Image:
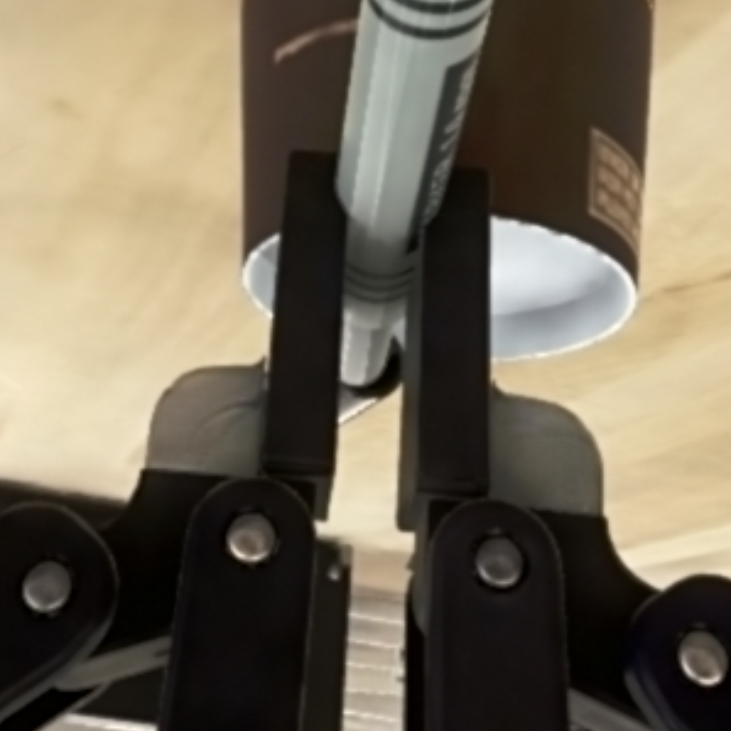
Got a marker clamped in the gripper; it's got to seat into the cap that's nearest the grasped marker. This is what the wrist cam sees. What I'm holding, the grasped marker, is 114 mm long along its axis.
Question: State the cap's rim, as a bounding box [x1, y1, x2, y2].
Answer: [341, 327, 399, 390]
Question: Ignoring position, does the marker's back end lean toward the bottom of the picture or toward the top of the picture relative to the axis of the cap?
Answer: up
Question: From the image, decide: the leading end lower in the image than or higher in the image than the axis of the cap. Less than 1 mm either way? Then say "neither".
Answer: lower
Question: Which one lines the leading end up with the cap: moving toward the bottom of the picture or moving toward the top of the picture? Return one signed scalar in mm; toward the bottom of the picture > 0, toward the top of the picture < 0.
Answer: -3.1
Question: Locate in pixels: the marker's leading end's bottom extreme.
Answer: (356, 385)
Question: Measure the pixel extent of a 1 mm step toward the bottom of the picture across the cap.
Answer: 6.0
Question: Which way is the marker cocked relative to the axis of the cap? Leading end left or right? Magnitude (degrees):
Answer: right, 18 deg
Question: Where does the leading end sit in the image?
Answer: (355, 356)
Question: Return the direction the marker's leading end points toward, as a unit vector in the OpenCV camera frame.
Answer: [-0.01, 0.55, 0.84]
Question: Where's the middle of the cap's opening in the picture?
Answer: (370, 358)
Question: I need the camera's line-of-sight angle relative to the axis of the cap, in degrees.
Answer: 28 deg
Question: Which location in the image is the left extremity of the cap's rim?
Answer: (341, 355)
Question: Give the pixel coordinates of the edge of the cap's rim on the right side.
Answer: (400, 361)
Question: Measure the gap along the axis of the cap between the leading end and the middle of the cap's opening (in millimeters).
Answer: 9.7 mm
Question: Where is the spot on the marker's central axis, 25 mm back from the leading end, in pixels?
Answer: (368, 290)
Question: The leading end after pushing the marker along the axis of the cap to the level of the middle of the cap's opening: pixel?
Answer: (333, 373)
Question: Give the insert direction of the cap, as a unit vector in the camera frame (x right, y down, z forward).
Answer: [-0.32, 0.47, 0.82]
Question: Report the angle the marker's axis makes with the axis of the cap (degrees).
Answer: 18 deg
